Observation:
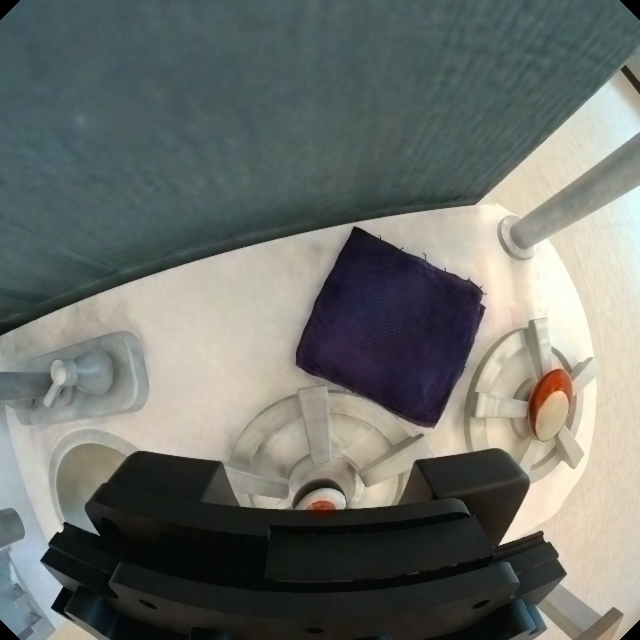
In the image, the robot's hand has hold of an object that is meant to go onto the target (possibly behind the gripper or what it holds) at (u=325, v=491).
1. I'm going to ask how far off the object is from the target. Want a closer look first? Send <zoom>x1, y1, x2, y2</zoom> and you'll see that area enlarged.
<zoom>250, 440, 370, 560</zoom>
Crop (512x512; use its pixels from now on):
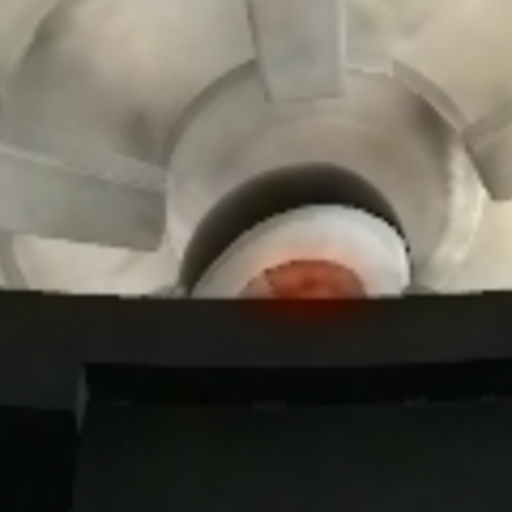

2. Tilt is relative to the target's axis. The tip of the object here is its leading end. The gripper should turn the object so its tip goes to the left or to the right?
So the tip goes to the right.

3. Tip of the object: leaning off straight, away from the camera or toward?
Away

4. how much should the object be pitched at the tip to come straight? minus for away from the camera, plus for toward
+9°

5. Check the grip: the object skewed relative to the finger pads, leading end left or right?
left

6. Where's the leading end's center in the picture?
(287, 269)

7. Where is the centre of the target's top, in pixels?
(323, 219)

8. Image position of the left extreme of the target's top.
(204, 228)

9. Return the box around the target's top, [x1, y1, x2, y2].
[205, 113, 441, 318]

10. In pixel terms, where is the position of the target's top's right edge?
(442, 206)

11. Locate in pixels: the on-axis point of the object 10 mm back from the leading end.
(294, 290)

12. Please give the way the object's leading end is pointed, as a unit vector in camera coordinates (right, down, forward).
[-0.10, 0.30, 0.95]

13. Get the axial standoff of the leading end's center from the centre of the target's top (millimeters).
17.0

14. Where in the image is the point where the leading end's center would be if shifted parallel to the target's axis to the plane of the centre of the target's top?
(284, 219)
